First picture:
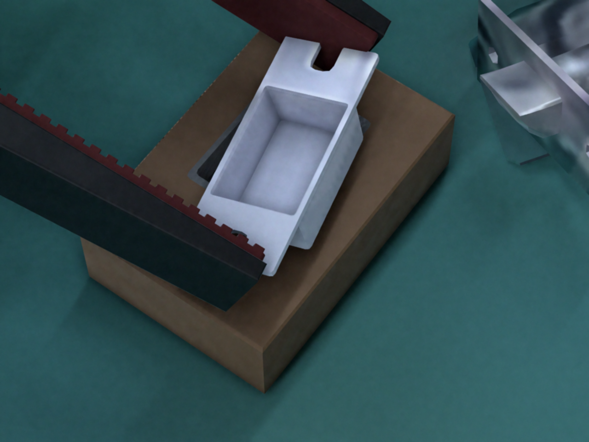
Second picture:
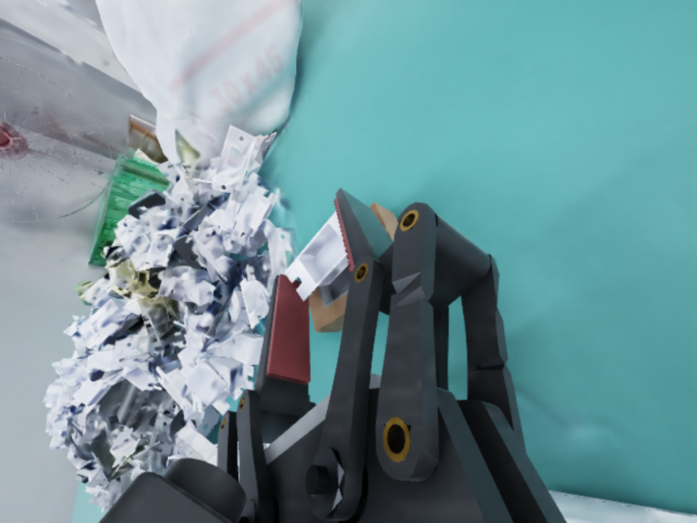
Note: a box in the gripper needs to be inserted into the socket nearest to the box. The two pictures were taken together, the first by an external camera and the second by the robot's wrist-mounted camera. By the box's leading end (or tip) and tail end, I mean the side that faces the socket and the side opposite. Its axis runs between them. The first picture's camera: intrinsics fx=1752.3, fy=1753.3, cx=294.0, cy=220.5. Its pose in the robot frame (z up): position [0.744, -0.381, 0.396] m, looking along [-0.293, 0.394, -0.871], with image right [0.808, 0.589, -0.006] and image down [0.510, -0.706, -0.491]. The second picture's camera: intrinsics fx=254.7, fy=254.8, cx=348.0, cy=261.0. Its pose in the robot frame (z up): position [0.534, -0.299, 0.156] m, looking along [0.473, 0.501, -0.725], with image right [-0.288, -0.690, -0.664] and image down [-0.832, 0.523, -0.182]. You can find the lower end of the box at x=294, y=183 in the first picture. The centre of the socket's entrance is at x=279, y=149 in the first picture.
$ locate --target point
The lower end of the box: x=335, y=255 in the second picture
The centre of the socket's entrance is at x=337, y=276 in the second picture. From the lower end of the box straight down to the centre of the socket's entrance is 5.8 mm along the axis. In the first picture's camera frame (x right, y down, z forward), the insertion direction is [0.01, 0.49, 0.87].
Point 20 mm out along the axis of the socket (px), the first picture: x=278, y=103
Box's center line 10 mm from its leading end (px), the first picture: x=284, y=159
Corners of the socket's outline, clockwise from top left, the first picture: x=280, y=75, x=363, y=125, x=278, y=226, x=194, y=173
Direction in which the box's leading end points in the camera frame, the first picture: [0.24, 0.52, 0.82]
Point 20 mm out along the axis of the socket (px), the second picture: x=314, y=272
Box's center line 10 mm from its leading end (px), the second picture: x=326, y=254
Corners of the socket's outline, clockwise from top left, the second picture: x=316, y=273, x=350, y=247, x=362, y=280, x=325, y=305
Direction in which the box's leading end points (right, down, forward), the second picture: [0.51, 0.04, 0.86]
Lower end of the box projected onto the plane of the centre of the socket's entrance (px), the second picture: x=341, y=257
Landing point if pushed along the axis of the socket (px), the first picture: x=295, y=195

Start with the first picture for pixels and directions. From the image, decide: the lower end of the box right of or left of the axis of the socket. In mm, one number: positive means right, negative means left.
+3.5

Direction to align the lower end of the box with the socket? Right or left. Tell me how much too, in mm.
Left, 3.5 mm

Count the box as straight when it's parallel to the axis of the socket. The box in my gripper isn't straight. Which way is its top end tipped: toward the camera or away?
Away from the camera.

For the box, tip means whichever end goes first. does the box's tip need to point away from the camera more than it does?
yes

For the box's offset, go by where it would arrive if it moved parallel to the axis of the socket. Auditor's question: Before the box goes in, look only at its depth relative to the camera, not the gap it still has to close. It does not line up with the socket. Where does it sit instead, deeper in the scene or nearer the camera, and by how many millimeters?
Nearer the camera, 13.0 mm

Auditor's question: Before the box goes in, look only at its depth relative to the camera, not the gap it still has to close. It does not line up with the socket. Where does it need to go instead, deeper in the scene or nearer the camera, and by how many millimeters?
Deeper in the scene, 13.0 mm

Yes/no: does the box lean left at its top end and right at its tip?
yes

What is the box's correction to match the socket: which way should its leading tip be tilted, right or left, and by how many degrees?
Left, 14 degrees

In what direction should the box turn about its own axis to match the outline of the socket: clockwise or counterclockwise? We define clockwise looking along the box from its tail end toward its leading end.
Clockwise

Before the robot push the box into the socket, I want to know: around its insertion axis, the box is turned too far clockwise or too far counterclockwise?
Too far counterclockwise
